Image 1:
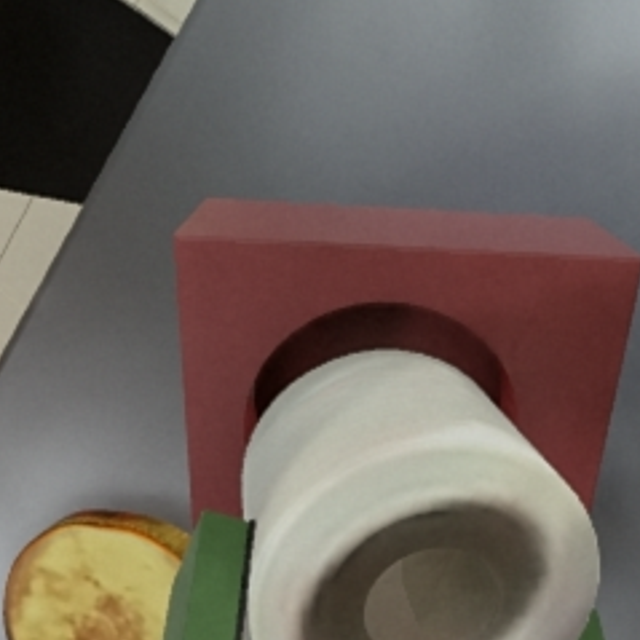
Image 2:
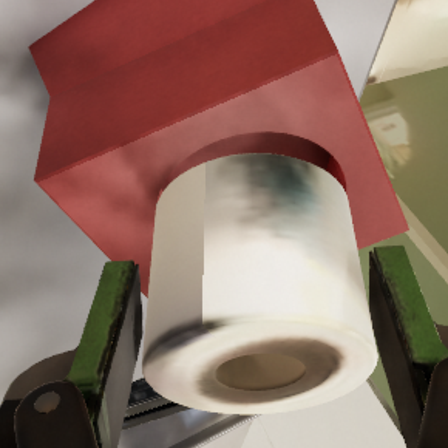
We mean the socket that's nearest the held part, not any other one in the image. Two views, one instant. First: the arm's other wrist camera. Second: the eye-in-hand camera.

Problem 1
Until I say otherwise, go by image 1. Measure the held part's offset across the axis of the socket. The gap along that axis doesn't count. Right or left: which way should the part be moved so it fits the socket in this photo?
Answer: right
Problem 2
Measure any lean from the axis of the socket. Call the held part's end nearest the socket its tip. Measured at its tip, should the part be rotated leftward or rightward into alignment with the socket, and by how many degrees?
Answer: Rightward, 9°
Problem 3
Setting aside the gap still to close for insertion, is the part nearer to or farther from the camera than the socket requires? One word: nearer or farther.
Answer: farther
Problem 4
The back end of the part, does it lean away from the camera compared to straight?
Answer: No
